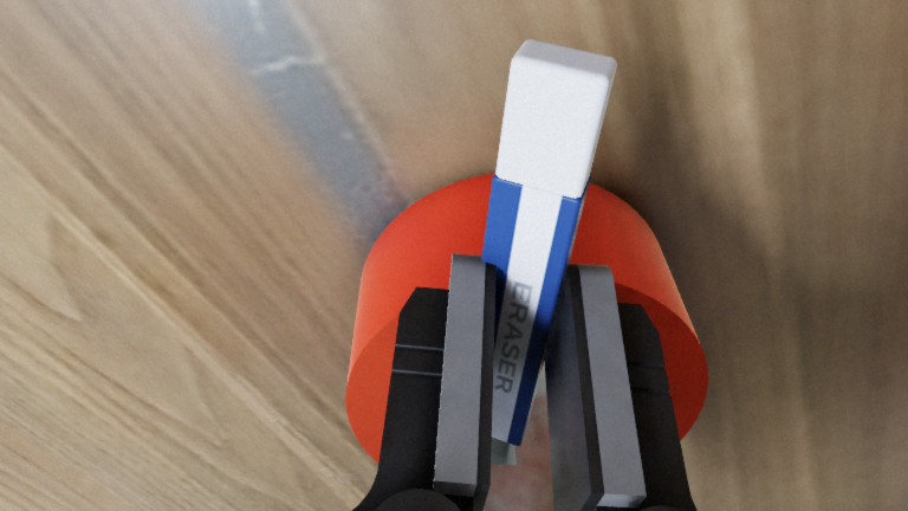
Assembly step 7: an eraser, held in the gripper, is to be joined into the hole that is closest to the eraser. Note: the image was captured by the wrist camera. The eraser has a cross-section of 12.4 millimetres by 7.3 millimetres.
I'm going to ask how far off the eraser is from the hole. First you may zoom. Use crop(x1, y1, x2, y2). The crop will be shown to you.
crop(360, 240, 610, 490)
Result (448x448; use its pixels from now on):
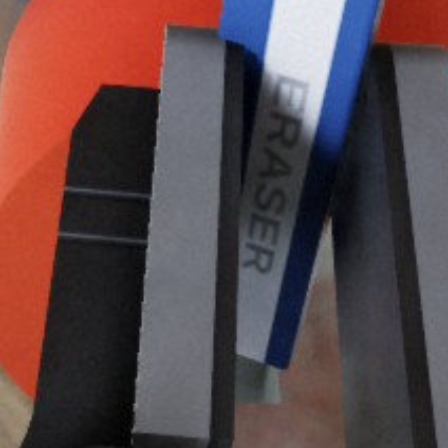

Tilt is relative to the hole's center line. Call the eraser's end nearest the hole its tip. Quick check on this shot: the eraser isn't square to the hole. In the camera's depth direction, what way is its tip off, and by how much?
Away from the camera, 2°
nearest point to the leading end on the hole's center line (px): (227, 326)
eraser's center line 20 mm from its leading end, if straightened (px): (265, 200)
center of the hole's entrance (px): (219, 369)

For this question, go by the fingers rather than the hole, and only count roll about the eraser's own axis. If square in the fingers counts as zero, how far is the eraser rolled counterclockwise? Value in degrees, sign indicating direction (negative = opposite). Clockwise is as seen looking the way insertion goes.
-18
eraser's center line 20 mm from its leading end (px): (264, 206)
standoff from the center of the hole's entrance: 0.0078 m

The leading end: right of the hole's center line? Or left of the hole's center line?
right

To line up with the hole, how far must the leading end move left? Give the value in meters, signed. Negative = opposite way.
0.0015
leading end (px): (241, 327)

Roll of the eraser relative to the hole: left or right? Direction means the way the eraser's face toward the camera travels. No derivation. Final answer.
left
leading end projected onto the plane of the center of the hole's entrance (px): (232, 370)
